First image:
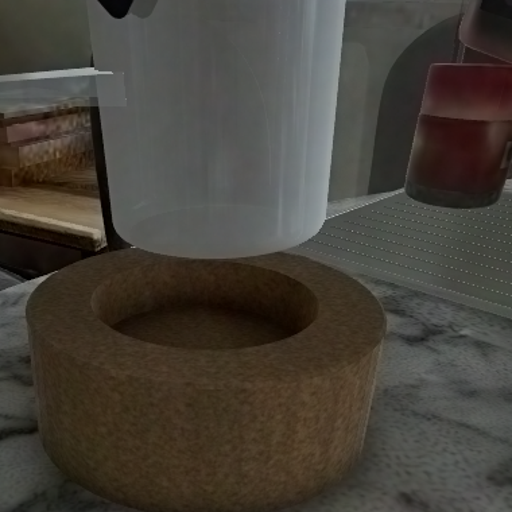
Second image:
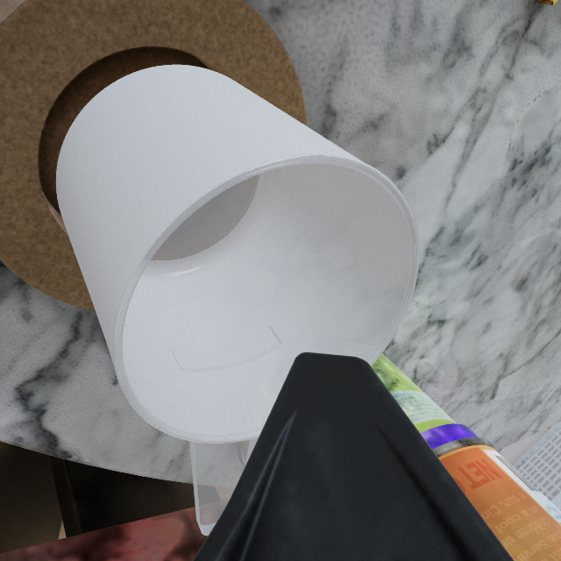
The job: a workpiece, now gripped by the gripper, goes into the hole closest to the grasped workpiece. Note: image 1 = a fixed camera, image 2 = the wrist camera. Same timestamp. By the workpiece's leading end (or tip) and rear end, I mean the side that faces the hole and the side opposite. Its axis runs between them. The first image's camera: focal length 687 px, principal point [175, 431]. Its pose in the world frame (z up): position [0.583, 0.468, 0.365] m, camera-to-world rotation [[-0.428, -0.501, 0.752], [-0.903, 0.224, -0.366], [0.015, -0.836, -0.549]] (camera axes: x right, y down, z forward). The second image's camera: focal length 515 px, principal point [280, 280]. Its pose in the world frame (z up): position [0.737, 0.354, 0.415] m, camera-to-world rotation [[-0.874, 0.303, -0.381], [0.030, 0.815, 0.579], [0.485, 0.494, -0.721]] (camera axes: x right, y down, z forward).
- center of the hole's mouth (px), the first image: [205, 298]
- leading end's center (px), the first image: [218, 229]
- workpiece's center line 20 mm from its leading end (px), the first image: [218, 128]
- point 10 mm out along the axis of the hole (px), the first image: [207, 254]
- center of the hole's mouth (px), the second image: [160, 167]
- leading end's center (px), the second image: [174, 178]
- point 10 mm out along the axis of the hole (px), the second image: [175, 183]
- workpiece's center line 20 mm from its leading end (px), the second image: [209, 224]
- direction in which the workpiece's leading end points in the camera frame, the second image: [-0.45, -0.54, 0.71]
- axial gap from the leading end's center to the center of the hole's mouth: 14.7 mm
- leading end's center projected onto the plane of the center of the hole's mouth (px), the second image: [151, 155]
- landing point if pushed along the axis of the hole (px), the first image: [215, 294]
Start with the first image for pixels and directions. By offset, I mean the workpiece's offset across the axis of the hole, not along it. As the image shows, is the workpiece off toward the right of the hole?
Yes
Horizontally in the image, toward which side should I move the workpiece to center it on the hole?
The left.
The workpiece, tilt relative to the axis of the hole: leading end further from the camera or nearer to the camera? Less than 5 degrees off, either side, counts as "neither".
neither
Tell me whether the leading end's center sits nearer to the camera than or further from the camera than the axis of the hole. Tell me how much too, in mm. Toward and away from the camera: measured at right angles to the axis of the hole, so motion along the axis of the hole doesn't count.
2.8 mm further
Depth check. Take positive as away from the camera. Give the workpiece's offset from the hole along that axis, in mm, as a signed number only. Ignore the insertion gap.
+2.8
